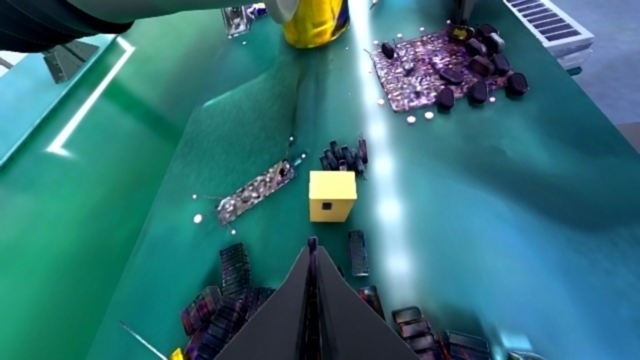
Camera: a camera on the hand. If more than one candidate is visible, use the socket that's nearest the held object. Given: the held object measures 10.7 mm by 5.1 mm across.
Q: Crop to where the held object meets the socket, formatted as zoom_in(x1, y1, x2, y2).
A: zoom_in(230, 180, 370, 320)
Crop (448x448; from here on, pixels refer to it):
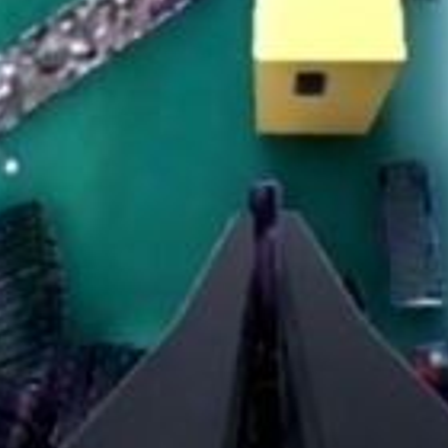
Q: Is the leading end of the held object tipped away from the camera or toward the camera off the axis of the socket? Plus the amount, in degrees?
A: toward, 6°
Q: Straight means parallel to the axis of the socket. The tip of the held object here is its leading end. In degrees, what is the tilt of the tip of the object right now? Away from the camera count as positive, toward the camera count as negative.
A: -6°
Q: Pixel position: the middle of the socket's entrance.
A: [310, 84]
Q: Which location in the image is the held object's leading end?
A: [265, 182]
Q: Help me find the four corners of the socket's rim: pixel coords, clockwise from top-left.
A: [296, 72], [329, 73], [323, 95], [293, 94]
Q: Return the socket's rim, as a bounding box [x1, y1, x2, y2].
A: [293, 72, 329, 95]
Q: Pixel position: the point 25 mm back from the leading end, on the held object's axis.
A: [265, 350]
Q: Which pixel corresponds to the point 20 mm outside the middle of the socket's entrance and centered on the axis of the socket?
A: [312, 197]
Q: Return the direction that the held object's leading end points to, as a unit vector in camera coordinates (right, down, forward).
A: [-0.02, -0.93, 0.37]
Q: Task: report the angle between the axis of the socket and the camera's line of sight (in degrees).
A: 69°
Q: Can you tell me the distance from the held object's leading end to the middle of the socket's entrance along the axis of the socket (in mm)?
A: 17.6 mm
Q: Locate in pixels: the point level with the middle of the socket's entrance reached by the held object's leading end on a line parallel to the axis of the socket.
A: [266, 84]
